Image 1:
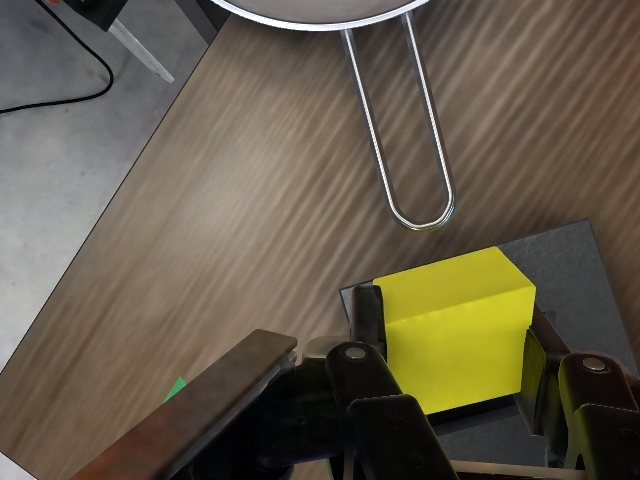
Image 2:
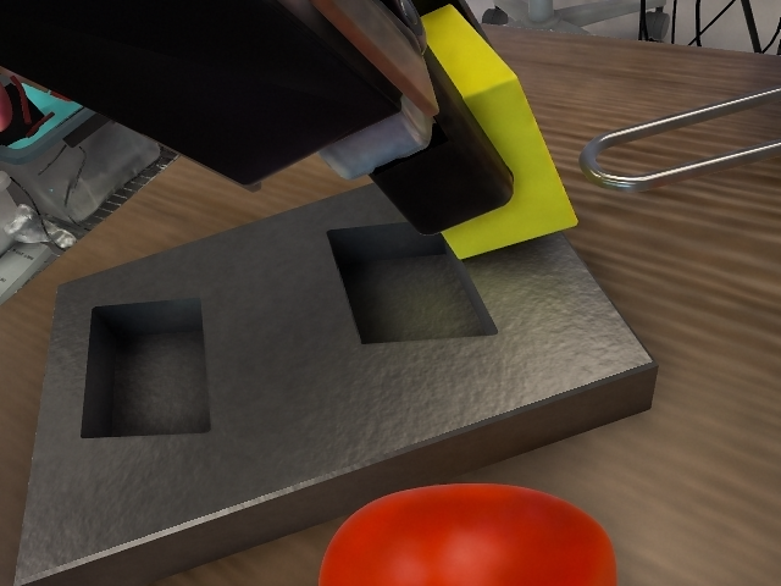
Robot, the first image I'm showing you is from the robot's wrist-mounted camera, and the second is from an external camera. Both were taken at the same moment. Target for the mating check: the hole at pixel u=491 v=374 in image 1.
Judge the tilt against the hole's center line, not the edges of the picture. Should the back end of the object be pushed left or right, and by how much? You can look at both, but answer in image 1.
Left, 2°
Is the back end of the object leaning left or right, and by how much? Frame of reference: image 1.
Right, 2°
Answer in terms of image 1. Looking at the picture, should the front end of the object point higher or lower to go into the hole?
lower
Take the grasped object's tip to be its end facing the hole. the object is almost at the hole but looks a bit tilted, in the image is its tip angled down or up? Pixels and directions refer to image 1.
its tip is angled up.
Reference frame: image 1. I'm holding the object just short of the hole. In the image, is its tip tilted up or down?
Up
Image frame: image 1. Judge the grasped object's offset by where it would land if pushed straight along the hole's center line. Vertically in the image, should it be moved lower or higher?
Lower
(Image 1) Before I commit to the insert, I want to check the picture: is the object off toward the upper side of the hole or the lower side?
It's off toward the upper side in the picture.
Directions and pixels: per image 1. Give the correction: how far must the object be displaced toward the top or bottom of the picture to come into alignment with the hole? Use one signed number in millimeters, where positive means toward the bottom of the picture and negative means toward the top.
+22 mm
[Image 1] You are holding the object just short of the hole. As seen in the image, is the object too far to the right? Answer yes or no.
No
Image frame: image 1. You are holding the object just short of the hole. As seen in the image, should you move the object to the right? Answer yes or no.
Yes
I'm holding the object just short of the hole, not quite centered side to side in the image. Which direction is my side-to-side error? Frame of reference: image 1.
Leftward.
